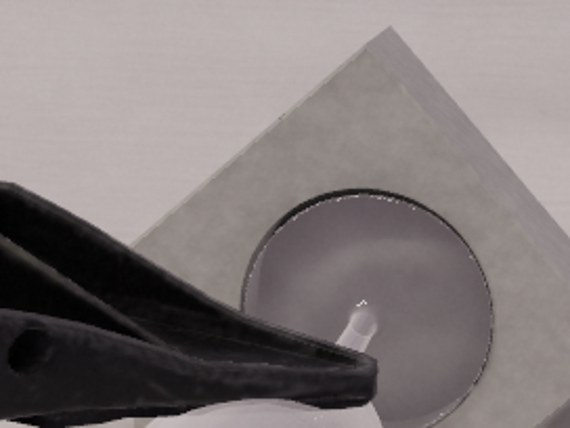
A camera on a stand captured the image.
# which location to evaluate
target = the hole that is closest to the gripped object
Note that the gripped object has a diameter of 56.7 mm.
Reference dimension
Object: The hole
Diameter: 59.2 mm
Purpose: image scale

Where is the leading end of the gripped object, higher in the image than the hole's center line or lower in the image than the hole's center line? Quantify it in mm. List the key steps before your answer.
Leading end at (367, 316), hole at (365, 315)
Gap along the axis ≈ 3.3 mm
Pushed straight in, it lands at (370, 313)
Its miss has a component of 2.9 px up in the image
Scale that way ≈ 4.29 px/mm
Offset = 2.9 / 4.29 = 0.7 mm
So: Higher, 0.7 mm
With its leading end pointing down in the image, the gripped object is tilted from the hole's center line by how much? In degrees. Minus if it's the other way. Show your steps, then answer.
Leading end at (367, 316)
50 mm back along its center line: (337, 371)
If it were straight, that would be at (321, 371)
The difference has a component of 0.2 px up in the image
At about 4.63 px/mm, that's 0.2 / 4.63 = 0.0 mm
Its tail end leans asin(0.0 / 50) = 0° that way
So: 0
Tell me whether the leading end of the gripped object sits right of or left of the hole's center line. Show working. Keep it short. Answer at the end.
Leading end at (367, 316), hole at (365, 315)
Gap along the axis ≈ 3.3 mm
Pushed straight in, it lands at (370, 313)
Its miss has a component of 5.2 px right
Scale that way ≈ 4.29 px/mm
Offset = 5.2 / 4.29 = 1.2 mm
So: Right
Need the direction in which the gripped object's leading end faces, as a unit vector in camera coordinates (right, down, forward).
[0.14, -0.11, 0.98]
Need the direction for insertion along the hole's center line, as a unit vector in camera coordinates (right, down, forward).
[0.21, -0.11, 0.97]
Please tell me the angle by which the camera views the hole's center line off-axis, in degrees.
18°
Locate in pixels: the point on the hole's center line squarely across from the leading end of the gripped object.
(362, 319)
